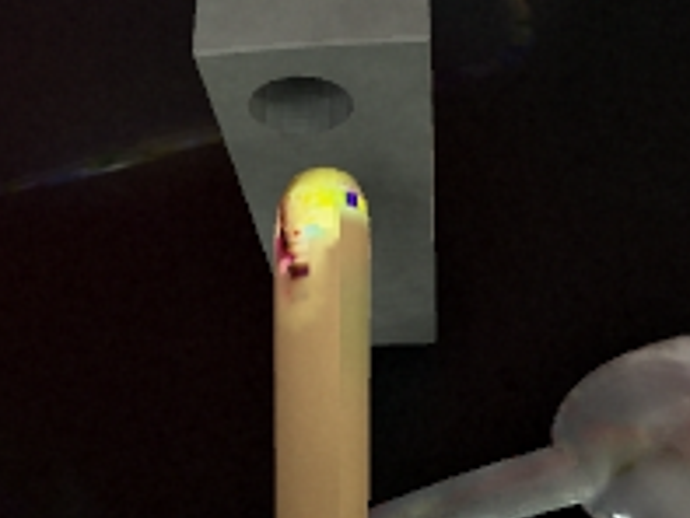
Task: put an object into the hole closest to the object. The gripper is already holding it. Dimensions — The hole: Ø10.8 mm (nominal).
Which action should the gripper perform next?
Swing the object's tail end 3.5° toward the viewer, pivoting on its leading end. Shift the object 2 mm to the left and 5 mm toward the viewer. Then slide it straight in.
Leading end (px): [323, 172]
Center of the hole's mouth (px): [300, 106]
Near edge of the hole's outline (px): [300, 75]
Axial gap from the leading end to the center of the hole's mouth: 5 mm
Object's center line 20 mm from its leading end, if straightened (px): [322, 345]
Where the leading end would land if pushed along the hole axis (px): [323, 130]
